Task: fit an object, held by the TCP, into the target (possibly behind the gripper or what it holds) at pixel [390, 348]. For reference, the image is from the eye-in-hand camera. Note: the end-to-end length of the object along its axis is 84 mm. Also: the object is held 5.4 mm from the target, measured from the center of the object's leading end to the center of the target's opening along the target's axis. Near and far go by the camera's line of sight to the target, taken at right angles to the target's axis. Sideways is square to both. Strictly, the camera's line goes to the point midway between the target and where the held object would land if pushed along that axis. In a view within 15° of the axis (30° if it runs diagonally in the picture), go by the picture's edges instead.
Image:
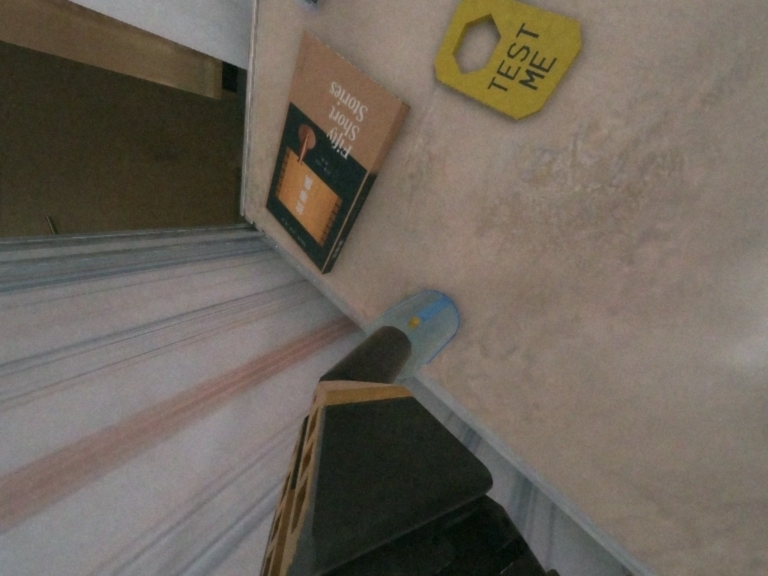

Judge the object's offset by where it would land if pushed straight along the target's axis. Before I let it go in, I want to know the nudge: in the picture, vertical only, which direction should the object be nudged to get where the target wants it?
Down
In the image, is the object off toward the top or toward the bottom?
Top
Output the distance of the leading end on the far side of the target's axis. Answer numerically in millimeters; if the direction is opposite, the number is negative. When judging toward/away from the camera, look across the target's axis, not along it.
-6.7
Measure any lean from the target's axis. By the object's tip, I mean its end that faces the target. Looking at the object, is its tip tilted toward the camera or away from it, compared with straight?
away
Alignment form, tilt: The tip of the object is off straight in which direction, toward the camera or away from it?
The tip is off straight by 14° away from the camera.
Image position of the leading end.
[390, 346]
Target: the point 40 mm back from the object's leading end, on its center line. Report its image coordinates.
[367, 373]
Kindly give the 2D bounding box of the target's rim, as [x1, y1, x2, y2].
[368, 320, 416, 376]
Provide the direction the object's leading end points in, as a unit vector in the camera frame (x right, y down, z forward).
[0.37, -0.20, 0.91]
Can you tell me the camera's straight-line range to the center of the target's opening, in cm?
20.2 cm
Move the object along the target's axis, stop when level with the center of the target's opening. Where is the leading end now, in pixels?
[394, 343]
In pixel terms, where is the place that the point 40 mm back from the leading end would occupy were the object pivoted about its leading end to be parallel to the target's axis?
[353, 374]
